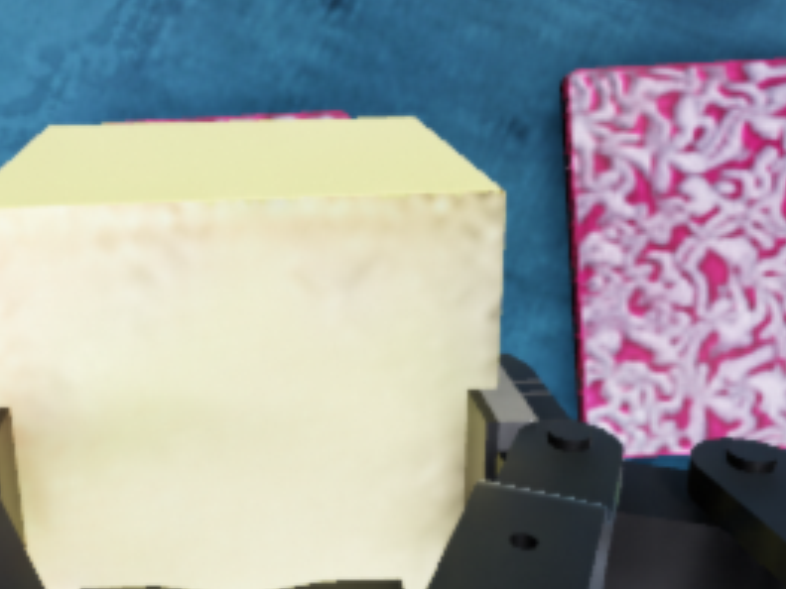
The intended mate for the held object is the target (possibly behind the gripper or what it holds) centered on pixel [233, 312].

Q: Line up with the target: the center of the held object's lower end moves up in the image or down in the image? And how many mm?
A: Down, 3.9 mm
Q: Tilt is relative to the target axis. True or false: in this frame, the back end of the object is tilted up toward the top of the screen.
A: False
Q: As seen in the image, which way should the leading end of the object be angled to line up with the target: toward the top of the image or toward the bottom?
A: bottom
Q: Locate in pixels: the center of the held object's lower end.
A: (238, 299)
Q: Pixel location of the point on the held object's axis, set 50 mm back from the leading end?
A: (243, 410)
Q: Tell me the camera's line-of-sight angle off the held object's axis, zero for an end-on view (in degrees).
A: 20 degrees
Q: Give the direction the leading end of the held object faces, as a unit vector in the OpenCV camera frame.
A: [0.00, -0.28, 0.96]
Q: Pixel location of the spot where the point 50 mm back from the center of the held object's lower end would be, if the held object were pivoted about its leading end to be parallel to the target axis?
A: (245, 320)
